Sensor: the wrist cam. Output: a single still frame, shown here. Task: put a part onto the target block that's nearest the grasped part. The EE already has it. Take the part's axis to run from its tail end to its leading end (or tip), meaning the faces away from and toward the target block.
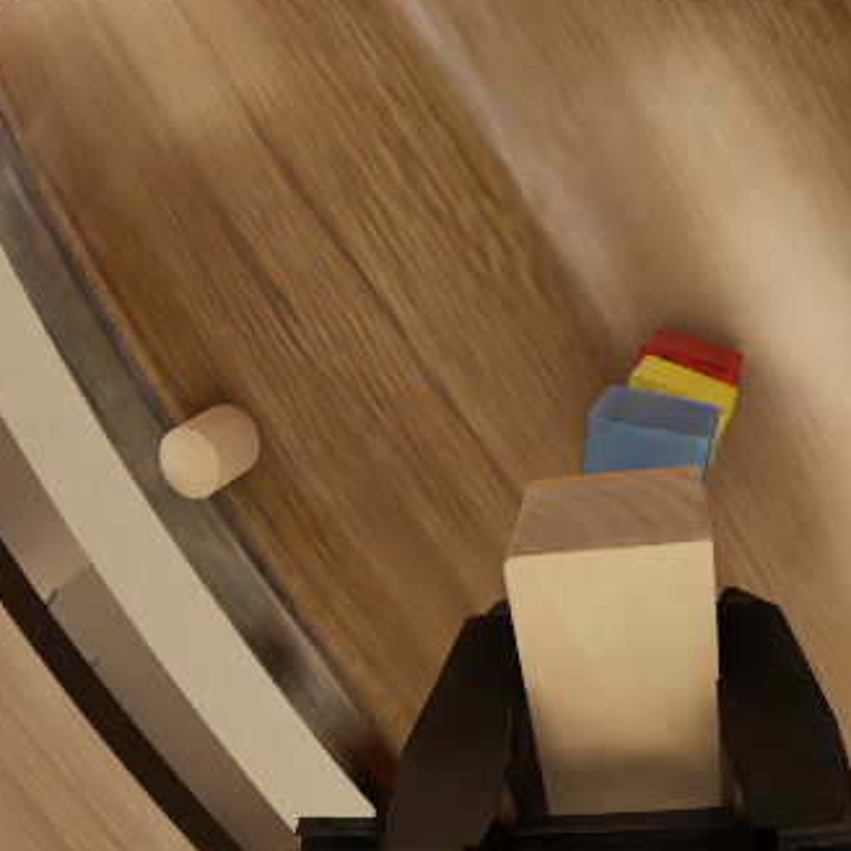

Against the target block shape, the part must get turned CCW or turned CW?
CW
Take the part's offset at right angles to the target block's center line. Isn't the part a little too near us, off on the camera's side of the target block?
Yes
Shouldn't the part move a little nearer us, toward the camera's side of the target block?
No
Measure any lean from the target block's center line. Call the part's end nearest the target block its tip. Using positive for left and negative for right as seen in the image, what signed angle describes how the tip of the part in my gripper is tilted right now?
8°
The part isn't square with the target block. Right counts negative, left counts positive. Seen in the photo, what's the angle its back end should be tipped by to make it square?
8°
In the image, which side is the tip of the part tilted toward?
Left
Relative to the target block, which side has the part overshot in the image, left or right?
Right
